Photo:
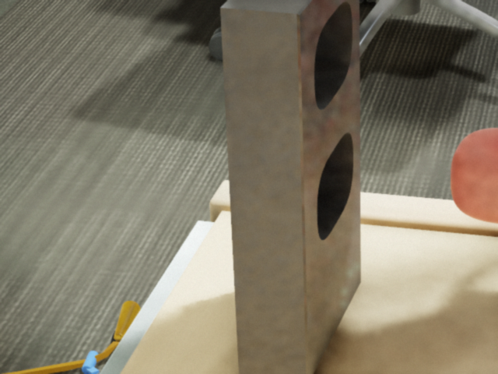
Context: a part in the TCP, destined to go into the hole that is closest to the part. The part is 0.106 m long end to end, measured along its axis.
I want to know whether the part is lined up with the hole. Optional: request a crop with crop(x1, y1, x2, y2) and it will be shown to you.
crop(238, 70, 498, 330)
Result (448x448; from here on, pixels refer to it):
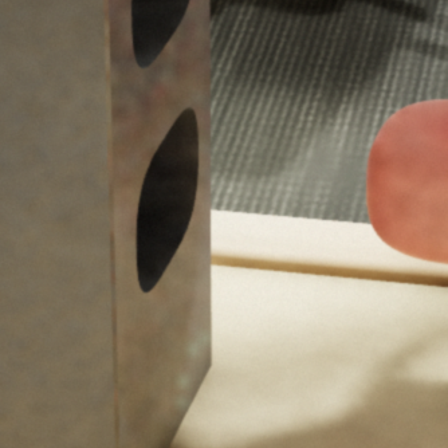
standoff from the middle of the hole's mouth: 35 mm
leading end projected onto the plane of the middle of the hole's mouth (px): (165, 148)
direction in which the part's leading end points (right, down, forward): [-0.95, -0.11, 0.30]
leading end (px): (369, 170)
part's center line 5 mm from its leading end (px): (399, 174)
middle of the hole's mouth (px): (168, 198)
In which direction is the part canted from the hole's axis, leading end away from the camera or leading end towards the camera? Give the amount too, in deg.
0°
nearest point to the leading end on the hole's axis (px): (369, 222)
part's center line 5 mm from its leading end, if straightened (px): (399, 174)
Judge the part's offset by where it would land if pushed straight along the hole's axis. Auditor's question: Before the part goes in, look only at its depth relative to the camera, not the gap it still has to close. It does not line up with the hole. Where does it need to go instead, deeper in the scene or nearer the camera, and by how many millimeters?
Deeper in the scene, 6 mm
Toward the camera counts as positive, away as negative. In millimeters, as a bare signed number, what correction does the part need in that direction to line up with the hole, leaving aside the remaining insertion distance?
-6
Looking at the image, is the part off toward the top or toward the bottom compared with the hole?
It's off toward the top of the image.
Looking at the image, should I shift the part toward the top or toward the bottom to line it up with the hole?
Shift it toward the bottom of the image.
